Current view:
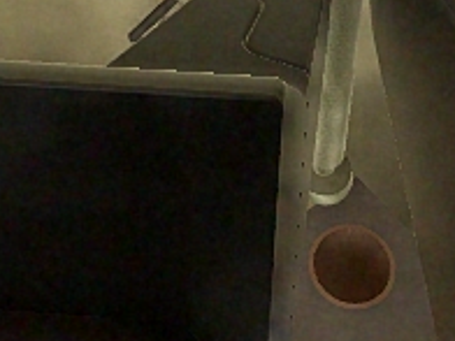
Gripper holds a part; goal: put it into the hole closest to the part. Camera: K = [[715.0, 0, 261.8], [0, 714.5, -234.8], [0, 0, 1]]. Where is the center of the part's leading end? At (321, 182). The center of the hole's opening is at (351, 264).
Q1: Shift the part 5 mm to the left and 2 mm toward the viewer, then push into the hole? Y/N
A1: No. That move goes the wrong way. Tilt the part's rear end 5 deg to the left and 7 deg away from the viewer, pivoting on its leading end. Shift the part 5 mm to the right and 2 mm toward the viewer. Then push it straight in.
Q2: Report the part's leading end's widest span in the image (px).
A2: 58 px
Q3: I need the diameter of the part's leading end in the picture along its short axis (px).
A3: 52 px
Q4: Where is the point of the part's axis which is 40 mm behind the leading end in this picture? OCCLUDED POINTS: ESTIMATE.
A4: (339, 19)
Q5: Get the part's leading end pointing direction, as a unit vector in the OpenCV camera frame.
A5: [-0.03, 0.90, 0.44]
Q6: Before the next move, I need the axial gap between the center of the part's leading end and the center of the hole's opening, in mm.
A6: 17 mm
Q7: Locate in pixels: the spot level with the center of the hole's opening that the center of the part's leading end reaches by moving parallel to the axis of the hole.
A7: (322, 251)
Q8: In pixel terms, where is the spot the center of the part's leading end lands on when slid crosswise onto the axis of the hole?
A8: (352, 194)
